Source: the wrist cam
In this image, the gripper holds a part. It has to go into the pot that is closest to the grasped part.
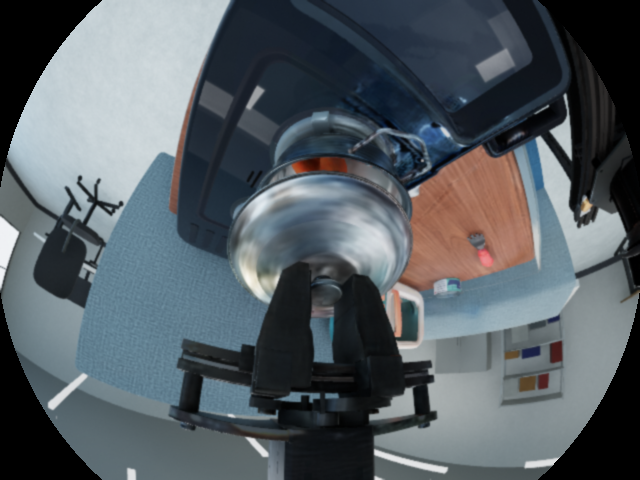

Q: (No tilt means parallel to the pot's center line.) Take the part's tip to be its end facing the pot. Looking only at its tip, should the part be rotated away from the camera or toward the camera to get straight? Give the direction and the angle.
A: Toward the camera, 25°

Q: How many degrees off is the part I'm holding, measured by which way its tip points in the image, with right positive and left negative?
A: -8°

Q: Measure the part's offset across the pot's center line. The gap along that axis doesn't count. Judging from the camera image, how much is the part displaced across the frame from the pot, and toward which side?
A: 3.1 mm toward the left

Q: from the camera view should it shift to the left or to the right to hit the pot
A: to the right

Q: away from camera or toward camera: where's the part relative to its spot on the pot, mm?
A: toward camera, 13.5 mm

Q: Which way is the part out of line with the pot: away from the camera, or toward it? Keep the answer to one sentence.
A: It is out of line toward the camera.

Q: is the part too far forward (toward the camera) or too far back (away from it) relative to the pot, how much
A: too far forward, 13.5 mm
